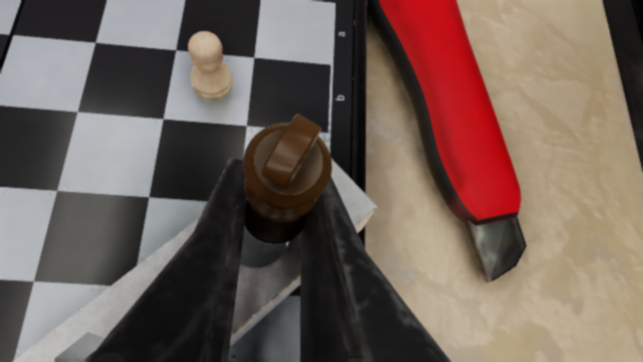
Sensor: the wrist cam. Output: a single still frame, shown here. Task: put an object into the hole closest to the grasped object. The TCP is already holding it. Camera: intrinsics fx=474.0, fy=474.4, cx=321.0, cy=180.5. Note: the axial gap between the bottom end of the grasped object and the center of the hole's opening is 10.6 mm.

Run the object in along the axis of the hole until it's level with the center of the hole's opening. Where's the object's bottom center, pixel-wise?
(274, 224)
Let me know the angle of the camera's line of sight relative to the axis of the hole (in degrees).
15
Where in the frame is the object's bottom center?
(274, 213)
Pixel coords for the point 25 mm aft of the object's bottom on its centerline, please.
(280, 190)
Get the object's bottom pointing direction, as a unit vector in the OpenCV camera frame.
[-0.15, 0.28, 0.95]
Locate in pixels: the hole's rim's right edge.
(289, 232)
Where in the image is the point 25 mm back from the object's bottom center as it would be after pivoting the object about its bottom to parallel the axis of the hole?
(275, 182)
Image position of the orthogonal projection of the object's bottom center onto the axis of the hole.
(255, 224)
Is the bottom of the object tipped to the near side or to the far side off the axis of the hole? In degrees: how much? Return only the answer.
5 degrees to the far side
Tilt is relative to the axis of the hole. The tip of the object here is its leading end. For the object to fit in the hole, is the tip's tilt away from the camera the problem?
Yes
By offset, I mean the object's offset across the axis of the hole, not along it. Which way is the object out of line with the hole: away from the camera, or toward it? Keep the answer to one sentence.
It is out of line away from the camera.
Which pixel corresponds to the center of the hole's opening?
(256, 234)
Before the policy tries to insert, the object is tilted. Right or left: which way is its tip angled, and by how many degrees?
Left, 3 degrees
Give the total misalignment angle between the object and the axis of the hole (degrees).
5
